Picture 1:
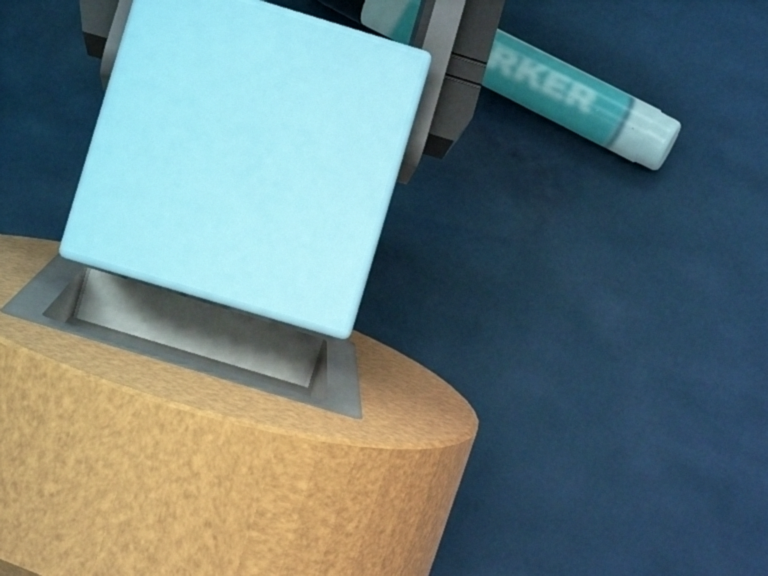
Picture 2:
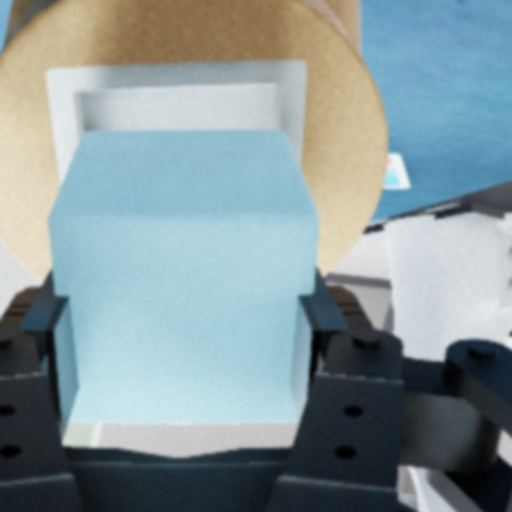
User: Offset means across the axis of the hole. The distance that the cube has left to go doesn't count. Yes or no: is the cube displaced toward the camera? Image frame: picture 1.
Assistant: Yes
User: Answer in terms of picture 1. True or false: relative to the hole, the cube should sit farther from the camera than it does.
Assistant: True
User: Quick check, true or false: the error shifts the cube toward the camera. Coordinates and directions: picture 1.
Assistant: True
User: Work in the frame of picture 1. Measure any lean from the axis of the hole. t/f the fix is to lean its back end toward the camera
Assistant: true
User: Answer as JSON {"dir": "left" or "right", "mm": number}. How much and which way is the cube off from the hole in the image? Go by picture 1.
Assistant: {"dir": "right", "mm": 1}
